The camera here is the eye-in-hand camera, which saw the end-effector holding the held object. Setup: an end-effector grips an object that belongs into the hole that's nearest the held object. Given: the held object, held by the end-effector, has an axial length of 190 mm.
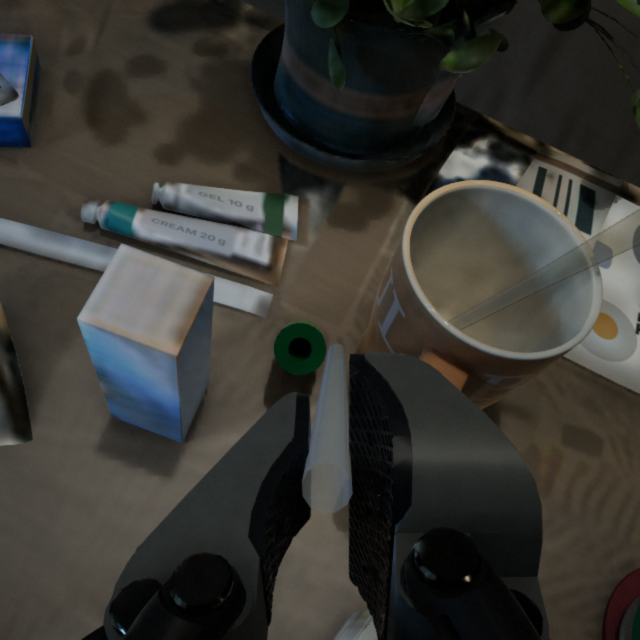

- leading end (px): (336, 351)
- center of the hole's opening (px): (300, 349)
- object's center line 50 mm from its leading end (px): (335, 366)
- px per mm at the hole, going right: 2.0
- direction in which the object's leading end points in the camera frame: [0.03, -0.06, 1.00]

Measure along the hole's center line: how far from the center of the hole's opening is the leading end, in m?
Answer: Hard to tell from nearly end-on: about 0.0050 to 0.0370 m. A side view would settle it.
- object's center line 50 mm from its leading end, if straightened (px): (342, 364)
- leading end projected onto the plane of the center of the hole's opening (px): (333, 346)

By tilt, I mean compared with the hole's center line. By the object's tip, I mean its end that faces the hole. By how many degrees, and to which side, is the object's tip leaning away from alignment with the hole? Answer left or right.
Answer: 3 degrees, right

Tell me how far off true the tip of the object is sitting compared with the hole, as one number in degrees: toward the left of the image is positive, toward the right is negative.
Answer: -3°

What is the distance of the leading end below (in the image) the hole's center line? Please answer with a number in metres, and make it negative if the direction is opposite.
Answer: -0.0013

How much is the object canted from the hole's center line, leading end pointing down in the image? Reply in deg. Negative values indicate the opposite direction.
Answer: -1
